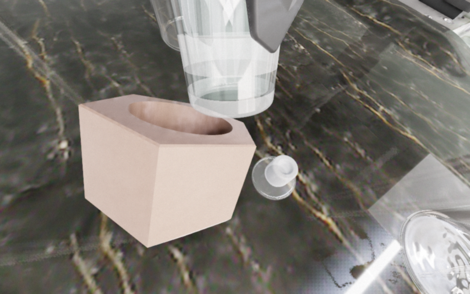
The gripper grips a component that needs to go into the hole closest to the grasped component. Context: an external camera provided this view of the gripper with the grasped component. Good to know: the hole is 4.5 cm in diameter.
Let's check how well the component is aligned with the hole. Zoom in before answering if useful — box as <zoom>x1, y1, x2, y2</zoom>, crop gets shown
<zoom>90, 0, 370, 280</zoom>
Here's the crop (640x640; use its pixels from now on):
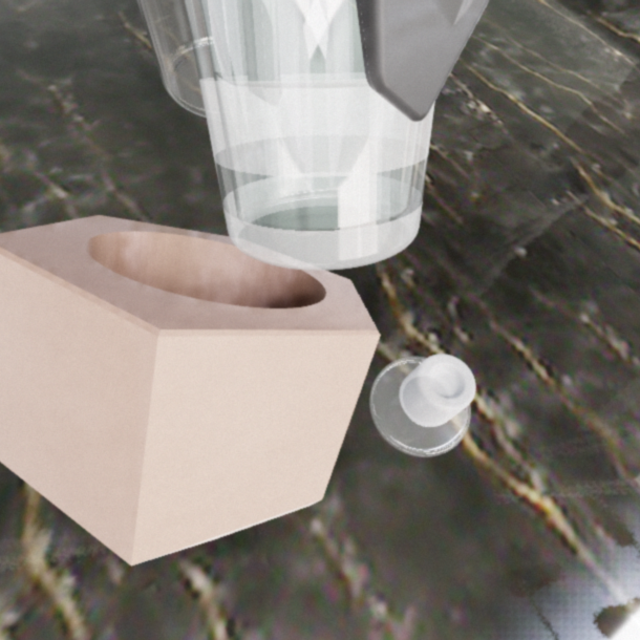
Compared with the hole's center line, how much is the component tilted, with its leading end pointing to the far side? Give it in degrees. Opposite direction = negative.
13.5
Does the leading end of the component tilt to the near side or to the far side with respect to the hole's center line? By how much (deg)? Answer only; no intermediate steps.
Far side, 13.5°
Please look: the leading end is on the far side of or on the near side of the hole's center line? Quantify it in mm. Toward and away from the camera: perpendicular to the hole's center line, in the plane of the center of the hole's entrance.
Far side, 14.4 mm
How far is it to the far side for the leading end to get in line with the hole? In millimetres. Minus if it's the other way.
-14.4
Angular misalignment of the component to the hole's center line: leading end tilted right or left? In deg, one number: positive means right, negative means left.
17.6
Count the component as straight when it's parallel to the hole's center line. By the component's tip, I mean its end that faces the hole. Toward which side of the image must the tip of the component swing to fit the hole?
Left
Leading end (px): x=324, y=234
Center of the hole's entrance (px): x=218, y=264
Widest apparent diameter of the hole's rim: 245 px
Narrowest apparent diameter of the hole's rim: 60 px
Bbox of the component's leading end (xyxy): [233, 206, 414, 274]
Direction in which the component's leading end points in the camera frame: [0.02, 0.81, 0.59]
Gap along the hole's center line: 9.7 mm
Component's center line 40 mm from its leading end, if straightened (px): x=376, y=36
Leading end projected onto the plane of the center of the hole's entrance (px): x=313, y=272
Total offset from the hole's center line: 25.2 mm
